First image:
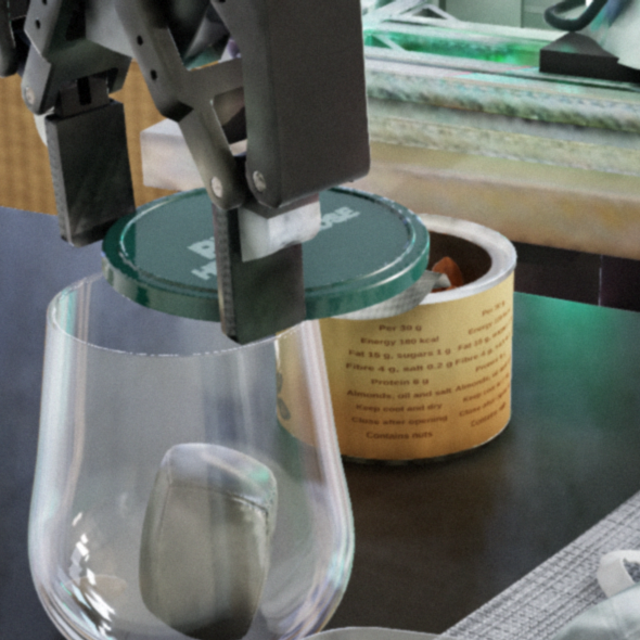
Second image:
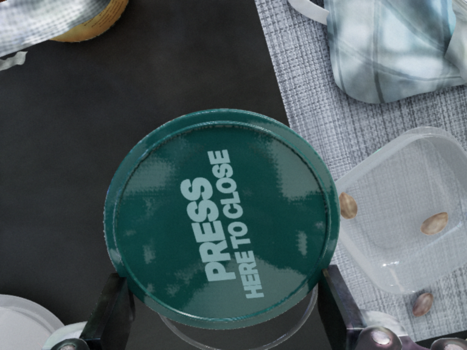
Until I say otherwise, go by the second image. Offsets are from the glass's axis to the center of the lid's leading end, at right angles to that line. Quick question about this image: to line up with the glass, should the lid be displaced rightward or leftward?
It should be displaced rightward.

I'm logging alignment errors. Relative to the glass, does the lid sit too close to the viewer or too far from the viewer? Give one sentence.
It sits too close to the viewer.

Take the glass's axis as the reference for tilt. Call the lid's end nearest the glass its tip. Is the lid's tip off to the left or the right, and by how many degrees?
The left, 2°
